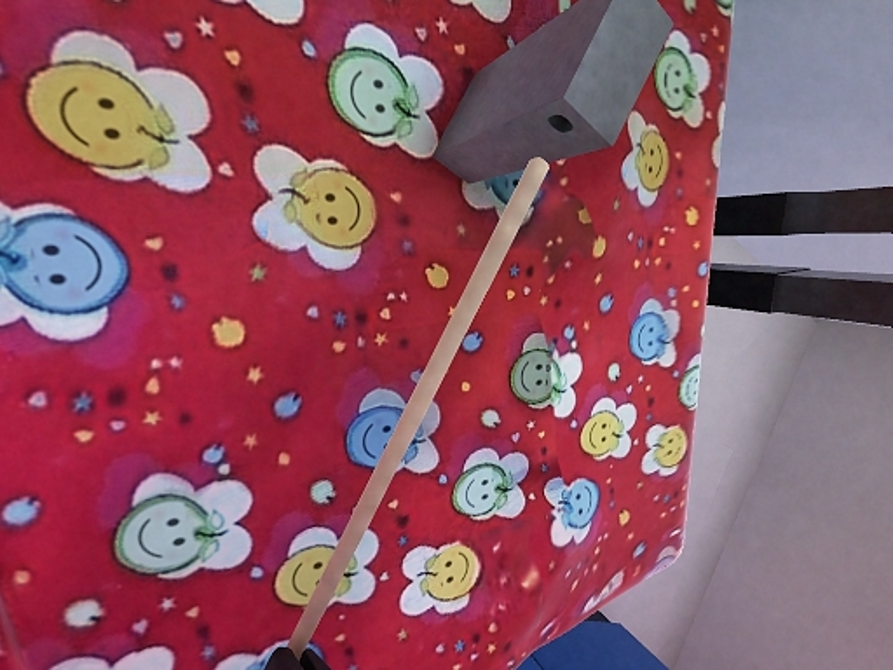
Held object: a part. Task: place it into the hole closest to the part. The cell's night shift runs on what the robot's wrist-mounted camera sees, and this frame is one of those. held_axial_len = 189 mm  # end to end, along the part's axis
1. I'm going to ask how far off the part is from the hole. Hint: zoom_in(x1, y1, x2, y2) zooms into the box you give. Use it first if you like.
zoom_in(450, 100, 630, 280)
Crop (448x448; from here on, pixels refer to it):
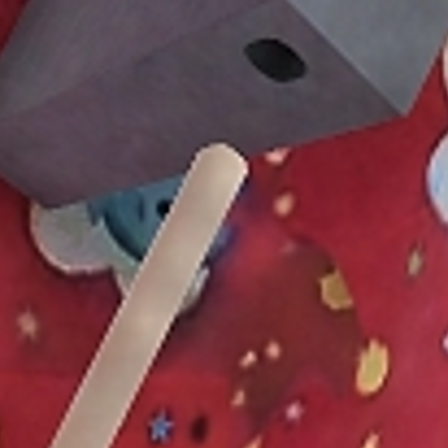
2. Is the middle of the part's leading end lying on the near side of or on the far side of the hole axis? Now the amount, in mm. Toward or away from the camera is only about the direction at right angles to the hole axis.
Far side, 2.5 mm
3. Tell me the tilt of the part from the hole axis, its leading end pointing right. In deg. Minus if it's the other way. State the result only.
0
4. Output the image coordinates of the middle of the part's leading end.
(225, 156)
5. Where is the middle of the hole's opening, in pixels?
(275, 60)
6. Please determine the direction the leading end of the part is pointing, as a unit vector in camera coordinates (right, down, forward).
[0.45, -0.89, 0.03]
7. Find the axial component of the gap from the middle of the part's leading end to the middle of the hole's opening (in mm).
9.4 mm
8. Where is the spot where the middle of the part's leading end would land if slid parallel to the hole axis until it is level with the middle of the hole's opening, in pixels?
(267, 73)
